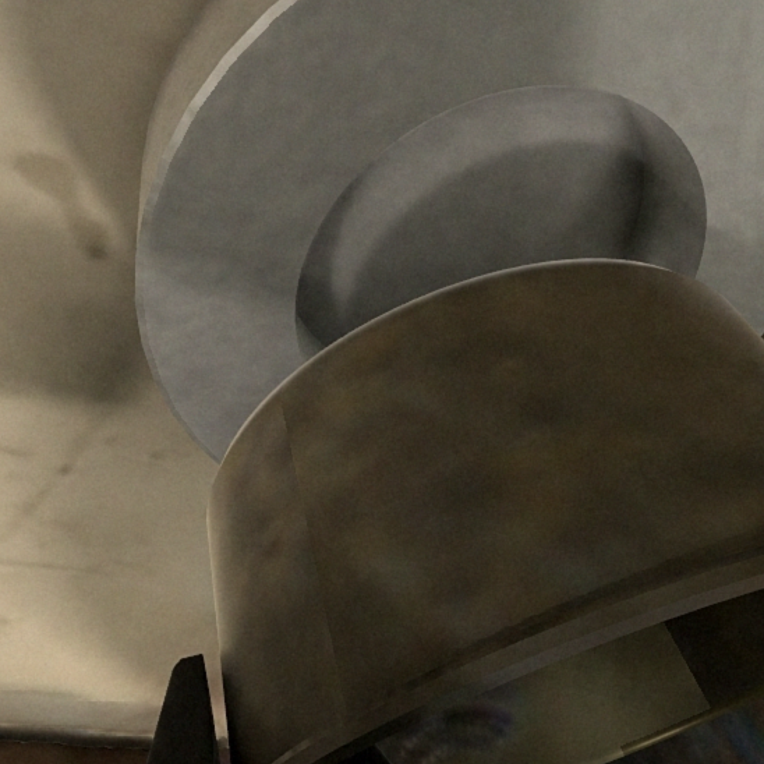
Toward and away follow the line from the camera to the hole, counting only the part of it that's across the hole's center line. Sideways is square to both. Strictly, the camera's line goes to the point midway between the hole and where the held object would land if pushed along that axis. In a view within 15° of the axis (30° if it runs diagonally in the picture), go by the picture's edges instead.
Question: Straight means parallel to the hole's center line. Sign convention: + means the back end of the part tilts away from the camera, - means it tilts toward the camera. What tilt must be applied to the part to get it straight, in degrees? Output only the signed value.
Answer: -11
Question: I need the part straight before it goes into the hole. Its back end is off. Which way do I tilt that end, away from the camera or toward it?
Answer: Toward the camera.
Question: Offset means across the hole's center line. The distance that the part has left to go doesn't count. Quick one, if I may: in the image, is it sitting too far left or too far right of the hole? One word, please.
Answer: left
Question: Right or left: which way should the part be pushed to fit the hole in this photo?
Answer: It should be pushed to the right.
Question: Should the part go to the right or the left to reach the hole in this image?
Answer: The right
